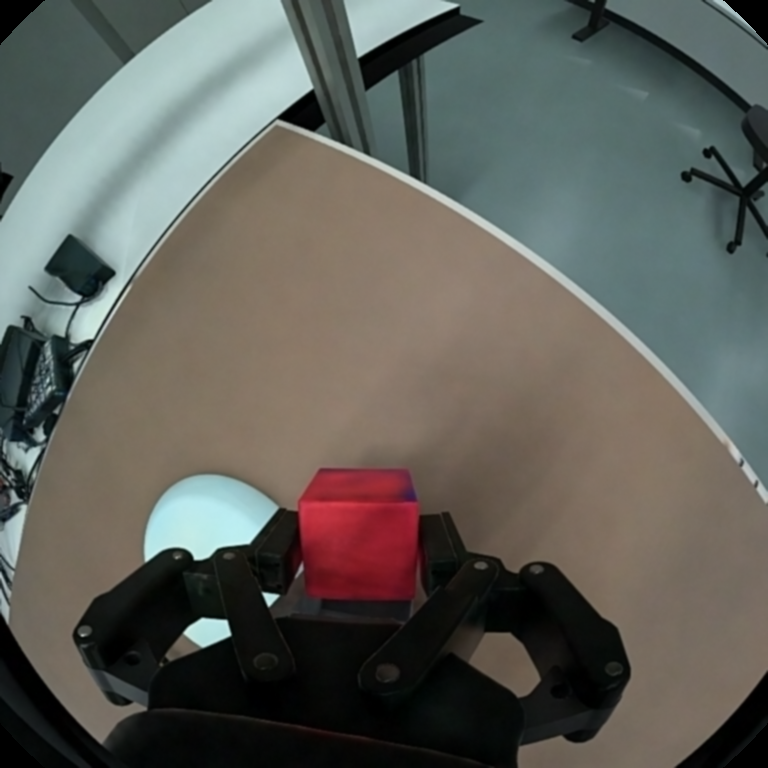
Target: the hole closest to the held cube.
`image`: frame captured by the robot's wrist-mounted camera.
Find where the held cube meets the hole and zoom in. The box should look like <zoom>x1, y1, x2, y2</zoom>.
<zoom>220, 430, 470, 680</zoom>
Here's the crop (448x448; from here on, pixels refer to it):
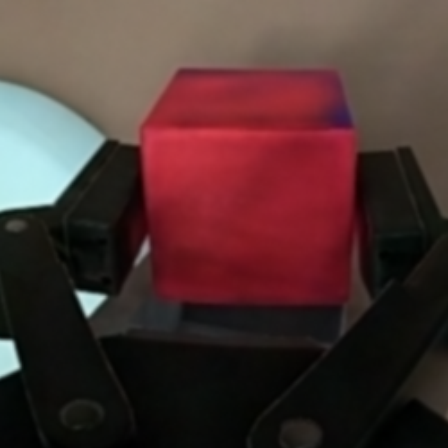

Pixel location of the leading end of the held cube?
x=256, y=255

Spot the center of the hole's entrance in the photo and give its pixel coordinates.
x=250, y=297

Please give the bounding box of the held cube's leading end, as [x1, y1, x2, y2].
[153, 211, 350, 306]

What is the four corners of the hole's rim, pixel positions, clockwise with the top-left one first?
x=184, y=247, x=348, y=270, x=341, y=360, x=126, y=323

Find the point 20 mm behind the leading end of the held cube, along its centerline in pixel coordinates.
x=254, y=194

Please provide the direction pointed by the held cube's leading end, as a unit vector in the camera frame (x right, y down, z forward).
[0.00, 1.00, 0.03]

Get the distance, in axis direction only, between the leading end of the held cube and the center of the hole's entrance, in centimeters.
1.05 cm

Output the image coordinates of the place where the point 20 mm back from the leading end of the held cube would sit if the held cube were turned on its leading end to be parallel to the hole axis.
x=262, y=191

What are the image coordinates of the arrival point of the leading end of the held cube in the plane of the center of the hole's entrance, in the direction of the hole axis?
x=253, y=286

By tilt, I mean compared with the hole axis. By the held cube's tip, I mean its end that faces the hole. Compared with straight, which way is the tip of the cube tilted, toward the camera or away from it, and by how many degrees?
Away from the camera, 9°

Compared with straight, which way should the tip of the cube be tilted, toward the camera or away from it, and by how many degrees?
Toward the camera, 9°

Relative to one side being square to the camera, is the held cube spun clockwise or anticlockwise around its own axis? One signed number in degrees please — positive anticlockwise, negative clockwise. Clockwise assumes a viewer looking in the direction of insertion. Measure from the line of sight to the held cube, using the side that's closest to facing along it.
-4

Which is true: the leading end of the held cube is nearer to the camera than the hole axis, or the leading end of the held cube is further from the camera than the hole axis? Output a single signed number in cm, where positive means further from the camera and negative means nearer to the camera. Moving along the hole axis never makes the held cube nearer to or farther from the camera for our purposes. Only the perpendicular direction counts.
0.72

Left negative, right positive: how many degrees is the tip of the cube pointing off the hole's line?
6°

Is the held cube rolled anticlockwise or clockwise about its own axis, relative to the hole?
anticlockwise

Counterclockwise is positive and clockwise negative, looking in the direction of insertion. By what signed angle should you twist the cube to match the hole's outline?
-7°

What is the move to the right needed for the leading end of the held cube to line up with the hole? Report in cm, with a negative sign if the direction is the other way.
-0.05

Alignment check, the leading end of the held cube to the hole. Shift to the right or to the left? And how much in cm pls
left, 0.05 cm
